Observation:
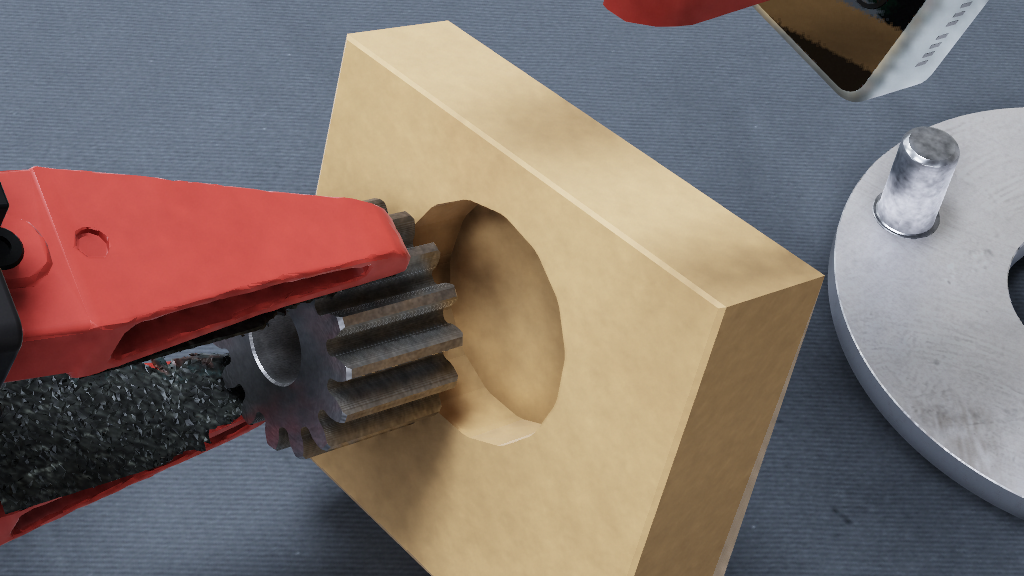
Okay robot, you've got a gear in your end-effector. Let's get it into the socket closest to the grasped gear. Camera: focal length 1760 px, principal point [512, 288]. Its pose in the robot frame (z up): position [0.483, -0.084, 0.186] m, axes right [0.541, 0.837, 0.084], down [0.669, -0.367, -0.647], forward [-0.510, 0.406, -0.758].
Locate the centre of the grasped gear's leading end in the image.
[389, 311]
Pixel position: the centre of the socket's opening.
[475, 323]
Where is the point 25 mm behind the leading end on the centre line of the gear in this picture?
[276, 341]
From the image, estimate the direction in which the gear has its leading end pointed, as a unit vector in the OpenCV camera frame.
[0.74, -0.20, 0.64]
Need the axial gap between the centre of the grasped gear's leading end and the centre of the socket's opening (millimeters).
2.4 mm
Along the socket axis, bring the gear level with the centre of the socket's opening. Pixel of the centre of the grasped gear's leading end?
[399, 308]
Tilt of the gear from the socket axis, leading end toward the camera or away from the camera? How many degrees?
Toward, 1°
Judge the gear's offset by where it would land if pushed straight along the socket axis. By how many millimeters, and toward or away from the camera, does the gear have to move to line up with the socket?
19.7 mm toward the camera.
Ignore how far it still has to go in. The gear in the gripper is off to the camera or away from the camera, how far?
Away from the camera, 19.7 mm.
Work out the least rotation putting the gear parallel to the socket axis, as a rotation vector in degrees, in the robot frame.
[-1, 0, 1]
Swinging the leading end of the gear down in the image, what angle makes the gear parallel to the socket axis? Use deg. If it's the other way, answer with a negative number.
0
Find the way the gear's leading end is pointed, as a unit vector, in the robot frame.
[-0.07, 0.95, -0.29]
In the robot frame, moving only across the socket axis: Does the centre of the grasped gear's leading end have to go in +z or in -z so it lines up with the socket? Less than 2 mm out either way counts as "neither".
+z
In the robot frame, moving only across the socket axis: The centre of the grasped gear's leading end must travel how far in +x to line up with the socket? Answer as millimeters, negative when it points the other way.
16.9
